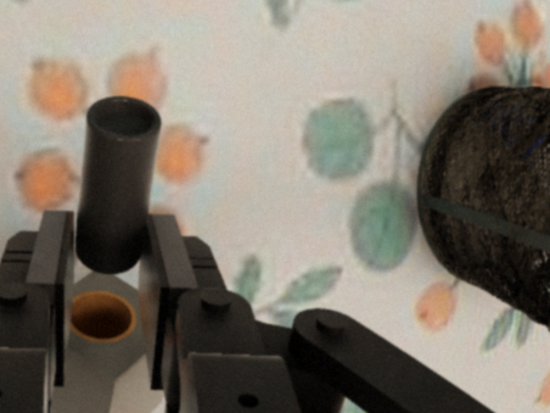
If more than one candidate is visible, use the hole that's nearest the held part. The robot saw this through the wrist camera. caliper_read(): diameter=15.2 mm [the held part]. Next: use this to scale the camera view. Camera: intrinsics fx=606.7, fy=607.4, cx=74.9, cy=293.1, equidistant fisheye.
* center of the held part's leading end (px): [108, 249]
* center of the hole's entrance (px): [100, 315]
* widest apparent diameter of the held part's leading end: 67 px
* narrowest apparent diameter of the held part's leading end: 50 px
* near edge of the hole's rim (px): [97, 338]
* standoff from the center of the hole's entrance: 2.34 cm
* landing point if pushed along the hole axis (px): [98, 320]
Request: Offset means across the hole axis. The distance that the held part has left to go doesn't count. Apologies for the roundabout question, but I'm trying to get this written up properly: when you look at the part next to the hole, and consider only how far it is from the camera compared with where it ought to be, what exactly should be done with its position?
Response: Move it farther from the camera
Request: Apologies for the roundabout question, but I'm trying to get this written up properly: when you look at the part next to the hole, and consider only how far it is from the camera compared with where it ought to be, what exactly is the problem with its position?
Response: It's too close to the camera
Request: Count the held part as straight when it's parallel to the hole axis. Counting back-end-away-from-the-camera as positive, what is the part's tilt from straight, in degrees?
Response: -10 degrees
